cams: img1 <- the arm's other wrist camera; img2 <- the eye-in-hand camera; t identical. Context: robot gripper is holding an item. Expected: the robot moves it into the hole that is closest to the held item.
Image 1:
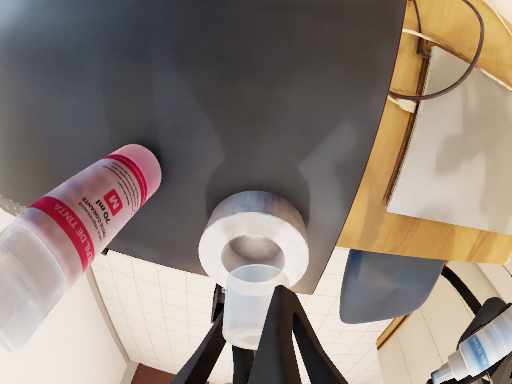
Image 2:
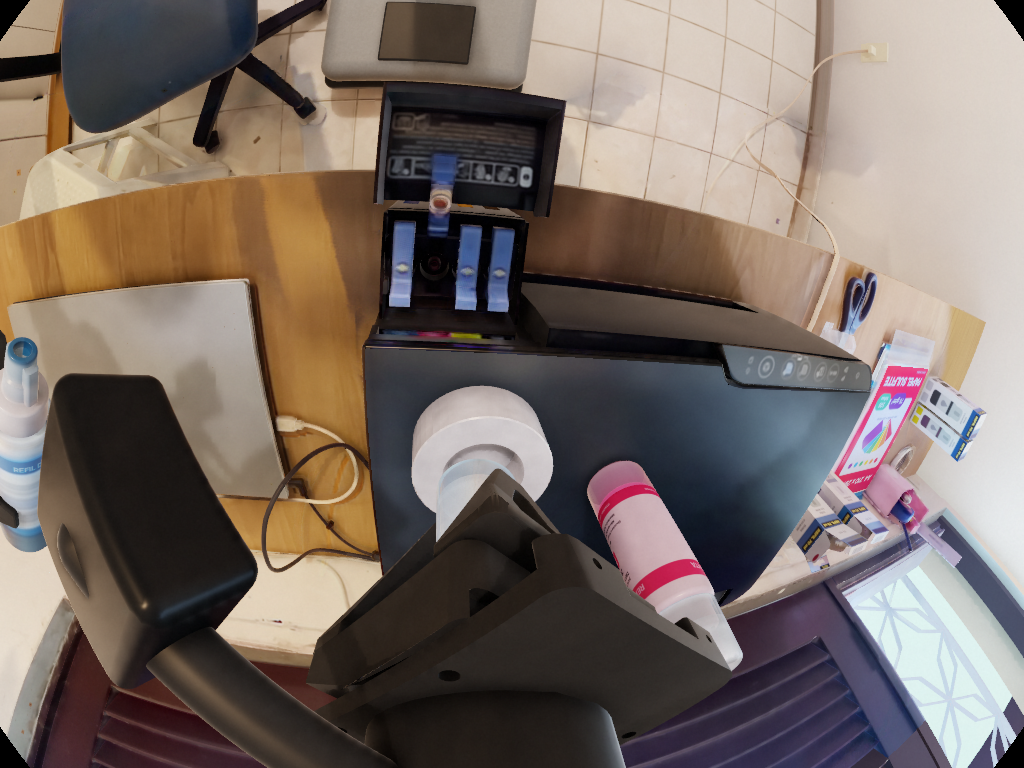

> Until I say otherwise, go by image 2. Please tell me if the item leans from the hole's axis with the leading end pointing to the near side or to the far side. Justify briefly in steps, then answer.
If it were straight, the item would be seen about 44° from end-on
It's seen about 34° from end-on
Its rear end leans 44 - 34 = 10° to the near side, so its leading end points to the far side
Final answer: Far side

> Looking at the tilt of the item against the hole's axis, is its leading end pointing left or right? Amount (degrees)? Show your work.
Leading end at [477, 493]
10 mm back along its center line: [478, 506]
If it were straight, that would be at [479, 509]
The difference has a component of 1.1 px left
At about 2.41 px/mm, that's 1.1 / 2.41 = 0.5 mm
Its rear end leans asin(0.5 / 10) = 3° that way, so its leading end points right
Final answer: Right, 3 deg

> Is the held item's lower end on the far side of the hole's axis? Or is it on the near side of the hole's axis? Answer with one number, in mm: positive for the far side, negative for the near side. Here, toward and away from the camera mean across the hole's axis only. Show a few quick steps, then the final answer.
Image 2: leading end at [477, 493], hole at [483, 476]
Image 1: leading end at [257, 282], hole at [252, 260]
Let g be the gap along the axis, d the offset away from image 2's camera, and s the offset to the right in image 2
s ≈ -4.0 mm
In image 2 it looks 6.7 mm out along the axis: 0.67 g + 0.74 d + 0.01 s = 6.7
In image 1 it looks 12.3 mm out along the axis: 0.66 g - 0.74 d + 0.1 s = 12.3
Solving: g = 14.6 mm, d = -4.1 mm
Final answer: -4.1
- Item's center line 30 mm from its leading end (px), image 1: [256, 331]
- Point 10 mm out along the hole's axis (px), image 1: [251, 271]
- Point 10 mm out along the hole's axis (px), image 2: [486, 491]
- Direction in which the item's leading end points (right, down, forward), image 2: [-0.11, -0.34, 0.94]
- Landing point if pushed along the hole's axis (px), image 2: [474, 471]
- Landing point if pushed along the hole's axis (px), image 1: [259, 265]

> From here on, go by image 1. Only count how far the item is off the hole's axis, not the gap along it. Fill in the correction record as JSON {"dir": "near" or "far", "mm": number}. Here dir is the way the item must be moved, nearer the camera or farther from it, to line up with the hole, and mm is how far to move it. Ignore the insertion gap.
{"dir": "near", "mm": 3.7}

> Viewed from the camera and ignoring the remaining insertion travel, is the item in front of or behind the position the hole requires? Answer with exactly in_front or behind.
behind
